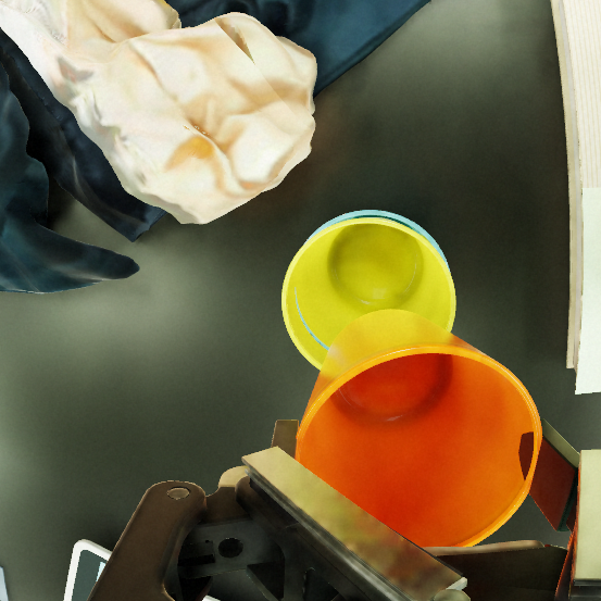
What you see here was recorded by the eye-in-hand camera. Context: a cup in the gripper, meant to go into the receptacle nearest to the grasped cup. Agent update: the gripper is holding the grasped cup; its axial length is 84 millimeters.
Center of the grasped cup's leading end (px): x=387, y=368
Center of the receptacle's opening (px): x=367, y=306
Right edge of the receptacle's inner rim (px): x=450, y=314
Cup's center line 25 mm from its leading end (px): x=395, y=390
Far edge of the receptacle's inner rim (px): x=360, y=381
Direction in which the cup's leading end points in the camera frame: [-0.01, -0.28, 0.96]
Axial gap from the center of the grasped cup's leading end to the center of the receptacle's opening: 6.2 mm
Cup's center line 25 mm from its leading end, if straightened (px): x=386, y=393
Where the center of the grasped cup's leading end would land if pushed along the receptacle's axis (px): x=388, y=362
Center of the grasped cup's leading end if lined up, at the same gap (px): x=367, y=310
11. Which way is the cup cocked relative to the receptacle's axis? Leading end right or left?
Left
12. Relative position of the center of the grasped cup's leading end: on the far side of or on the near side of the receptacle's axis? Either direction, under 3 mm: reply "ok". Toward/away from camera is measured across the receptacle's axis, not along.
Far side
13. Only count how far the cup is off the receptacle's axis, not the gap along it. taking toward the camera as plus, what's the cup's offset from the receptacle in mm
-26.0 mm
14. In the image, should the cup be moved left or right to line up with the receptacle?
Left
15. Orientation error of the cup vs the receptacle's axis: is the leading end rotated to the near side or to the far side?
Far side
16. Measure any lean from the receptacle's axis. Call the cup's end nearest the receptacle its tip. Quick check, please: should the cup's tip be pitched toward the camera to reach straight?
Yes
